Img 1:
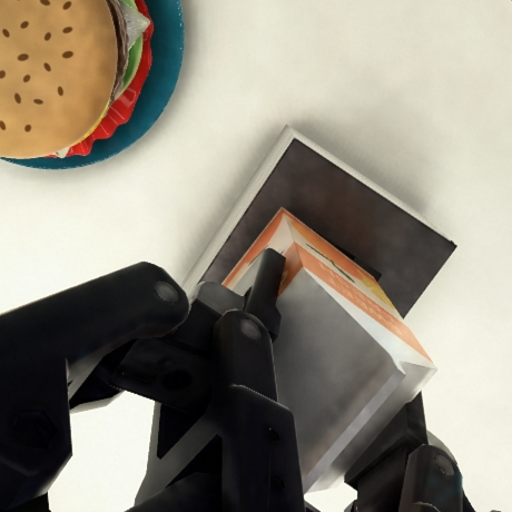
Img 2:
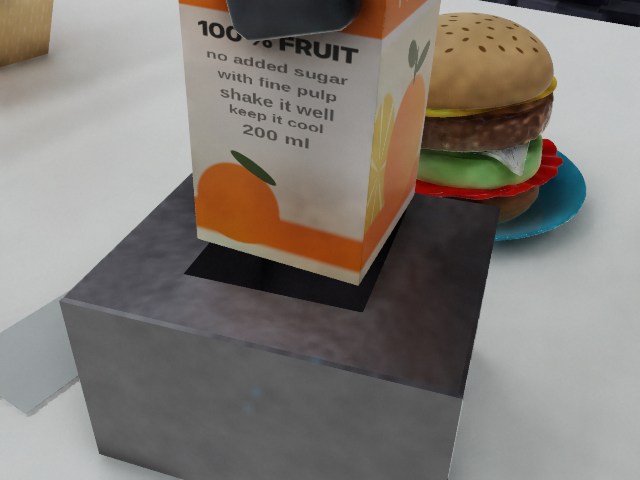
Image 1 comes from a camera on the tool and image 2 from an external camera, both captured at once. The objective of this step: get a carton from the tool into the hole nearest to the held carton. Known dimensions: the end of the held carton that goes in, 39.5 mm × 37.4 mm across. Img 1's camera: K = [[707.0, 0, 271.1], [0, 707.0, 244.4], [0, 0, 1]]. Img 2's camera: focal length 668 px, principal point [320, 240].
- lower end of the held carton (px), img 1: [293, 285]
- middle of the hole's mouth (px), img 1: [300, 289]
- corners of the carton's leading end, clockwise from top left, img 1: [281, 206], [374, 277], [305, 360], [212, 294]
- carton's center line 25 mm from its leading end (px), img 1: [301, 309]
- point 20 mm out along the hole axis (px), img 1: [305, 309]
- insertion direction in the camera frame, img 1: [-0.03, -0.26, 0.97]
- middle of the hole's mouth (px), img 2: [303, 239]
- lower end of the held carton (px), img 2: [312, 215]
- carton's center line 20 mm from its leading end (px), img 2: [316, 135]
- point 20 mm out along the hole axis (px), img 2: [303, 161]
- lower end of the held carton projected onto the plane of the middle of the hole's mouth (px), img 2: [312, 232]
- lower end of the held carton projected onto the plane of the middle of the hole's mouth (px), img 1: [292, 281]
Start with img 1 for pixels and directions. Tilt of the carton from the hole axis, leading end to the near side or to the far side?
far side
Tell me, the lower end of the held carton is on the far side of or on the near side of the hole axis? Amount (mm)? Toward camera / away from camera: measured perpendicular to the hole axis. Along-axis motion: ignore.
3 mm to the near side
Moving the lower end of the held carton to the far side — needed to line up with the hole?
yes
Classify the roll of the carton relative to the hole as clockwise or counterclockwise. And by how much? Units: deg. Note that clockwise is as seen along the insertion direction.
5 degrees clockwise
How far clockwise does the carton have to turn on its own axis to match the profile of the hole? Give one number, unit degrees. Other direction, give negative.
-5
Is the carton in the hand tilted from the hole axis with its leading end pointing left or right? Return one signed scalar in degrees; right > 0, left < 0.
-2
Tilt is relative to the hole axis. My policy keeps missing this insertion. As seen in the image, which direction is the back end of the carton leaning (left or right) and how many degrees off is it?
Right, 2 degrees
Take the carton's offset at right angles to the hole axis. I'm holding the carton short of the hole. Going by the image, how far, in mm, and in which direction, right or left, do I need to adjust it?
2 mm, right
